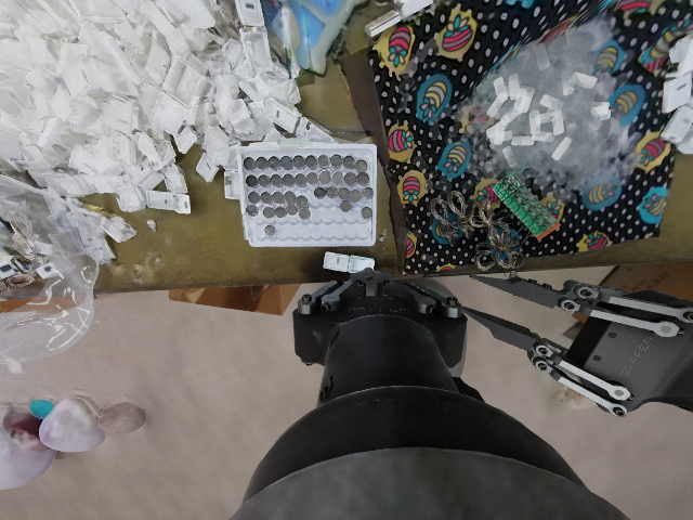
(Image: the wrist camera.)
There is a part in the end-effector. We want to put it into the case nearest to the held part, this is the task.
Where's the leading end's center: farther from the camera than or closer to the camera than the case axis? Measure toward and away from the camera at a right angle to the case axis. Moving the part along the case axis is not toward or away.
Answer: farther
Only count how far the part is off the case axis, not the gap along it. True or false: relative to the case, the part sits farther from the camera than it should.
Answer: True
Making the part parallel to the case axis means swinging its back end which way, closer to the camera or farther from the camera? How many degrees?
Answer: Can't tell exactly from this view: somewhere between 79.0 degrees closer and 3.0 degrees farther. A closer look or another angle would help.
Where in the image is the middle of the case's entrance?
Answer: x=361, y=266
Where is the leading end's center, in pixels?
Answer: x=368, y=271
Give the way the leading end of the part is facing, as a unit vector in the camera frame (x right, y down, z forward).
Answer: [0.05, -0.39, 0.92]
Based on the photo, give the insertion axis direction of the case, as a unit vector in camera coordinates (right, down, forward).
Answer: [0.04, -0.26, 0.96]
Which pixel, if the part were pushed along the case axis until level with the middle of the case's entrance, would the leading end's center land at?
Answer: x=367, y=268
